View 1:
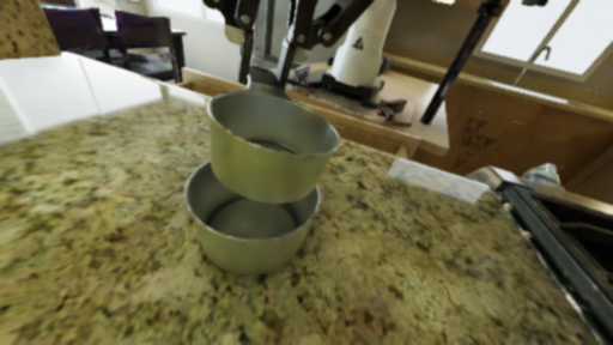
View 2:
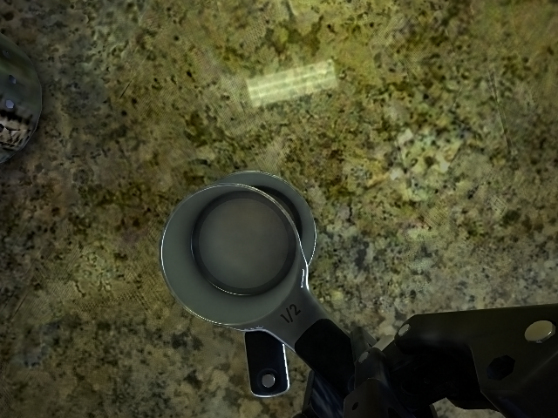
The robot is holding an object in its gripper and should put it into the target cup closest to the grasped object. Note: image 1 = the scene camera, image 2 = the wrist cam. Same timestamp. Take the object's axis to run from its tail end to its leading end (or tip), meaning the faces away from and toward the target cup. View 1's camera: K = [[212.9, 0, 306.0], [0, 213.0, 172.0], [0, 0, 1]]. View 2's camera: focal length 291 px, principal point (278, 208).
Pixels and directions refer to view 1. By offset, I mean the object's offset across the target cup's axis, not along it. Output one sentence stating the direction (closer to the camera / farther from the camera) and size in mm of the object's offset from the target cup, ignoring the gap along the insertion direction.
The object is 1.3 mm farther from the camera.
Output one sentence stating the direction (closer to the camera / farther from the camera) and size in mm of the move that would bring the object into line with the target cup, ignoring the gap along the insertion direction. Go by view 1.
Move it 1.3 mm closer to the camera.
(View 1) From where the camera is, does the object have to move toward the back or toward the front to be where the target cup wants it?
front
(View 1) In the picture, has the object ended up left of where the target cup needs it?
No
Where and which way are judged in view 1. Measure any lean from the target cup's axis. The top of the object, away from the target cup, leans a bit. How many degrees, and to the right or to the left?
6.4° to the right
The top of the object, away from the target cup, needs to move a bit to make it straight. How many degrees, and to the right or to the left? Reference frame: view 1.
6.4° to the left
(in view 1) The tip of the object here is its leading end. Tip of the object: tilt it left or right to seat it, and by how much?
Right by 6.4°
